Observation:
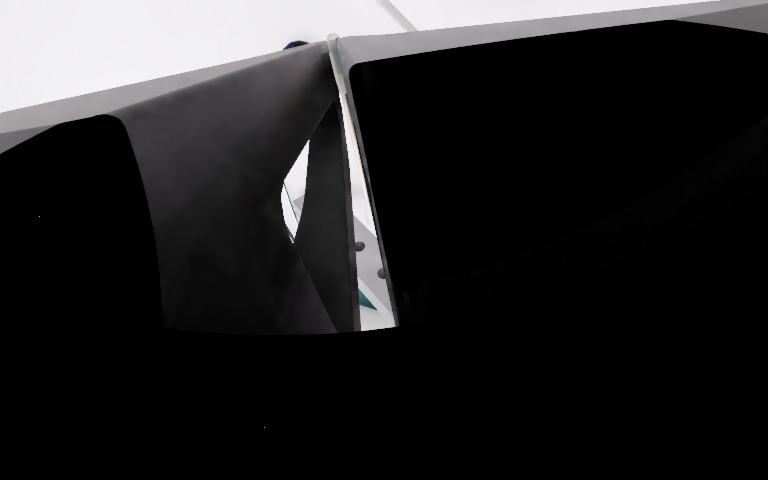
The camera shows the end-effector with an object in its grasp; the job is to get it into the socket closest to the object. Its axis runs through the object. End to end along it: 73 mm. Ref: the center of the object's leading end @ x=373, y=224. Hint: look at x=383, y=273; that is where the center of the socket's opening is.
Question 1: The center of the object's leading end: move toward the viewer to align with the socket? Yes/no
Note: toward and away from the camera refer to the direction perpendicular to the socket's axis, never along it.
No
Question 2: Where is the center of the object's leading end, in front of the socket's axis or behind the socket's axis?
In front
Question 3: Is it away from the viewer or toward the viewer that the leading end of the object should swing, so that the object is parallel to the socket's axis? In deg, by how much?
Toward, 7.0 degrees
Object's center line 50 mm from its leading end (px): x=351, y=122
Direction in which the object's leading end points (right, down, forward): [0.09, 0.48, 0.87]
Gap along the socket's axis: 40.2 mm
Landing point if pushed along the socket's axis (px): x=384, y=278
